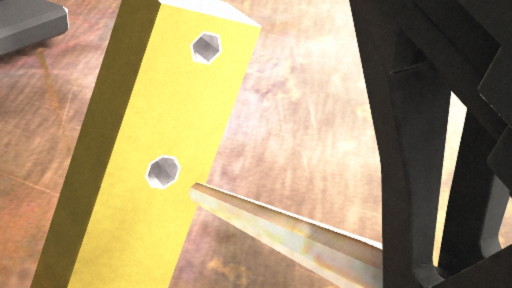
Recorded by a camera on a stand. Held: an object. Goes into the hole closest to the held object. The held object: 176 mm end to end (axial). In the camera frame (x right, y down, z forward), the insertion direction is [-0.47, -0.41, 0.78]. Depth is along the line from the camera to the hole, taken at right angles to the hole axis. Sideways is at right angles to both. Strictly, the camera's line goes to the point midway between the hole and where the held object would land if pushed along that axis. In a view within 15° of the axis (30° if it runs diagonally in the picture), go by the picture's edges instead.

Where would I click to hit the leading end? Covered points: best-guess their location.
(197, 192)

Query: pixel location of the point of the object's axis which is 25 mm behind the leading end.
(248, 215)

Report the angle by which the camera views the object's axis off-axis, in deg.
36

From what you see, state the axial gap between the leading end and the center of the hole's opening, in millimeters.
17

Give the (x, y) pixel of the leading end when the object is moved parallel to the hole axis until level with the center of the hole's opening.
(172, 165)

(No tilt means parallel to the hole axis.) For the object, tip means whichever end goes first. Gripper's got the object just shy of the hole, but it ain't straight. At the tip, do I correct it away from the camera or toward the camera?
Toward

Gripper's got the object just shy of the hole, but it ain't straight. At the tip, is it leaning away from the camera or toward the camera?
Away

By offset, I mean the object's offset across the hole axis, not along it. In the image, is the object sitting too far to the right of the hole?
Yes

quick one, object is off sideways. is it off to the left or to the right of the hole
to the right

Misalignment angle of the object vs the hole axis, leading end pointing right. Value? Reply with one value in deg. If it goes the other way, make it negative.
-13
